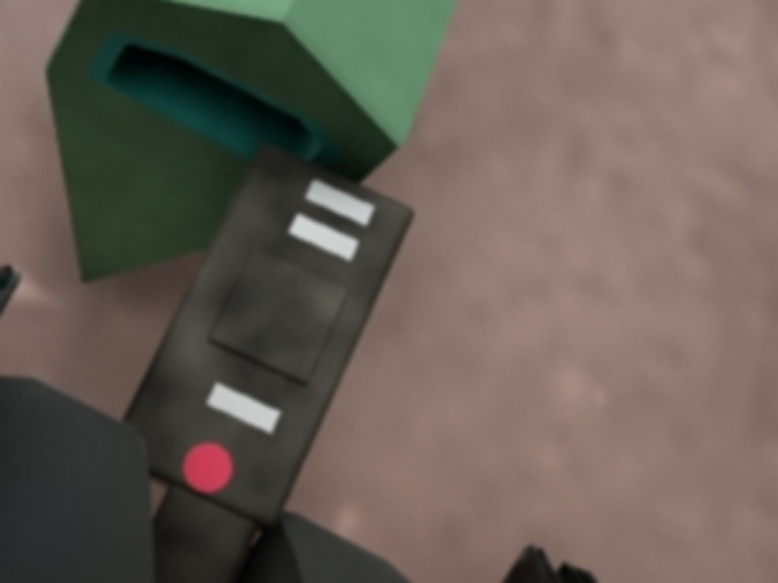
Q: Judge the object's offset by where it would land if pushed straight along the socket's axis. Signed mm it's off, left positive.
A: -11 mm
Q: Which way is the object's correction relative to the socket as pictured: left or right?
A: Left
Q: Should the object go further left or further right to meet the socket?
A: left
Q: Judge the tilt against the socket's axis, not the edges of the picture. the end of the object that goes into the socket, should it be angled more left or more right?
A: left
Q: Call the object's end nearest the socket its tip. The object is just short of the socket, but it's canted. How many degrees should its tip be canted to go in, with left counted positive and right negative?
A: +3°
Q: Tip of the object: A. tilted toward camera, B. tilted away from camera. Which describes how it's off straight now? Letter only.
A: A
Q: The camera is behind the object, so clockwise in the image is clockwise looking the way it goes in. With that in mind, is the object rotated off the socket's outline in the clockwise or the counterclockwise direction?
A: It's rotated off in the counterclockwise direction.
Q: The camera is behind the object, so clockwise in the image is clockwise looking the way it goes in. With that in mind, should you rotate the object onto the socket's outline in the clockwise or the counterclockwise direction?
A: Rotate it in the clockwise direction.
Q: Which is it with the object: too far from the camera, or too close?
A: Too far from the camera, 2 mm.
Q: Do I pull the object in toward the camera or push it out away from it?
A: Pull it in toward the camera, 2 mm.
